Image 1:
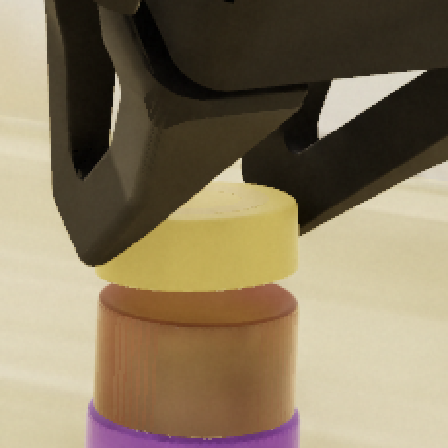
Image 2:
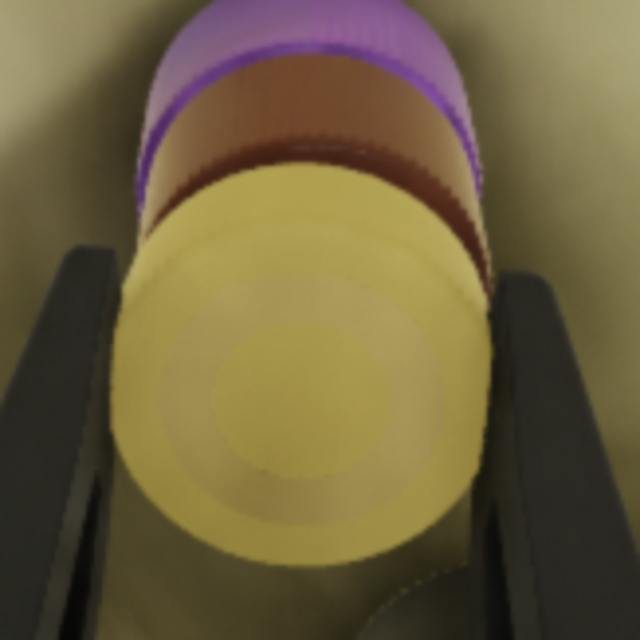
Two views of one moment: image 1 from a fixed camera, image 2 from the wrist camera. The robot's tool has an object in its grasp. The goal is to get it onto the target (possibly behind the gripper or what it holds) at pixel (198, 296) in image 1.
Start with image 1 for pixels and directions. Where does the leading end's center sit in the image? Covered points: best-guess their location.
[197, 269]

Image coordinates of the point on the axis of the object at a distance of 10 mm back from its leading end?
[195, 201]

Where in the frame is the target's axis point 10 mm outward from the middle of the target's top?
[201, 229]

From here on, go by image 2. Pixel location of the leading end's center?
[302, 335]

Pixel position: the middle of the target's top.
[312, 300]

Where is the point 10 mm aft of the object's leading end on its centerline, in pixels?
[301, 400]

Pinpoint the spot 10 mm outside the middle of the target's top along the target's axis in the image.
[313, 370]

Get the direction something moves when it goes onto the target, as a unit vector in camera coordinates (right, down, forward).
[0.03, -0.40, 0.92]

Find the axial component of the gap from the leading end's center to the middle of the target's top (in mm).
4.3 mm

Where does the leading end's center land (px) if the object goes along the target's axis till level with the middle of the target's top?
[302, 307]

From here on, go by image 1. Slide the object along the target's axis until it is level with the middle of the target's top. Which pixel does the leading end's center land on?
[196, 297]

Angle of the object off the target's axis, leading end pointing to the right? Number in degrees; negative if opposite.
3

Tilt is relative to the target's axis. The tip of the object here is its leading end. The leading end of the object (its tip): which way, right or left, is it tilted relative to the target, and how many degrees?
Right, 3°

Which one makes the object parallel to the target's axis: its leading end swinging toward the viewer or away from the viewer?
away

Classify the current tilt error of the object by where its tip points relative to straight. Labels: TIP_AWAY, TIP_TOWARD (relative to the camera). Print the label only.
TIP_TOWARD

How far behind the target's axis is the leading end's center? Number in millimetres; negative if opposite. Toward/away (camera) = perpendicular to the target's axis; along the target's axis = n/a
-0.9

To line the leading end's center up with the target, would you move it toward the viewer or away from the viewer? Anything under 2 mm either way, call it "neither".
neither

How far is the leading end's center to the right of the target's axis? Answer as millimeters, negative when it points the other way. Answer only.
-0.4

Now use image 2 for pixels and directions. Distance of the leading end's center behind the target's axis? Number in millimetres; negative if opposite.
0.6

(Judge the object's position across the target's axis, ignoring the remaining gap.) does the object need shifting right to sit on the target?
yes

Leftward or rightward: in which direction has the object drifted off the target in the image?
Leftward
